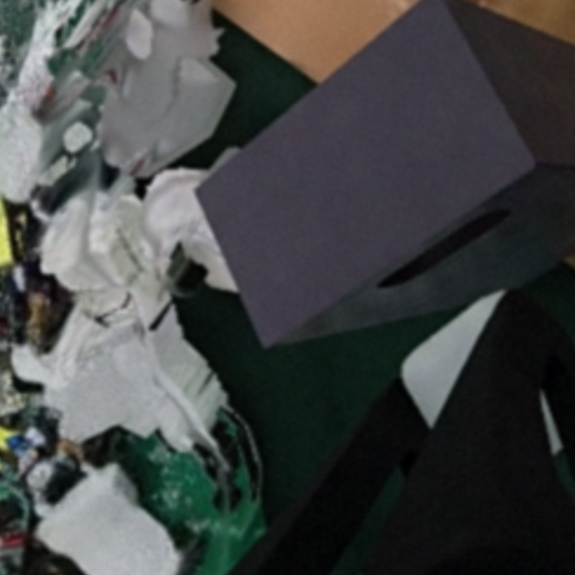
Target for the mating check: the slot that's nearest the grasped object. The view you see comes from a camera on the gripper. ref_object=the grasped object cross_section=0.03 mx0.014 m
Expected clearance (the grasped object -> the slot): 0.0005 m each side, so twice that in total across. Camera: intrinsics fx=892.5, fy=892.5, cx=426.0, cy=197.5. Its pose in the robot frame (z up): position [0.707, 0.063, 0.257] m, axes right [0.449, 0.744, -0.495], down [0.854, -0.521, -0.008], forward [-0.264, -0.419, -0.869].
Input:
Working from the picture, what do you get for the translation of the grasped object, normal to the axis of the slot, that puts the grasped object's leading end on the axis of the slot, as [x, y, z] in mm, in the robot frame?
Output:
[0.0, 4.3, -2.8]
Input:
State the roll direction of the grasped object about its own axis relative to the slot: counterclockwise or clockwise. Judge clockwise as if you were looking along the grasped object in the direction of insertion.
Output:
Counterclockwise
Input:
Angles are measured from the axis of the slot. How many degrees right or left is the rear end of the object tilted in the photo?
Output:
4.8° right.
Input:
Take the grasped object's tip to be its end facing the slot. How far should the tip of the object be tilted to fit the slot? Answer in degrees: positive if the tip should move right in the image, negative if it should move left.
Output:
+4.8°
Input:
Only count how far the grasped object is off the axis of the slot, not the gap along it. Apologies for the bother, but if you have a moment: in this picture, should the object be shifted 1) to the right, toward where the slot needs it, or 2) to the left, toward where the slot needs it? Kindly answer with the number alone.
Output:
1
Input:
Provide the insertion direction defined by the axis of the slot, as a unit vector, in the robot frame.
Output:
[-1.00, 0.00, 0.00]
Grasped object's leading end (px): x=451, y=323
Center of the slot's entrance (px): x=443, y=250
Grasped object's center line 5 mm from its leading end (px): x=465, y=345
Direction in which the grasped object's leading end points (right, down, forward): [-0.52, -0.81, 0.26]
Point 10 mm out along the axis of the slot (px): x=466, y=294
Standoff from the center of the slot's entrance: 13.7 mm
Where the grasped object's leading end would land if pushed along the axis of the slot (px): x=420, y=261
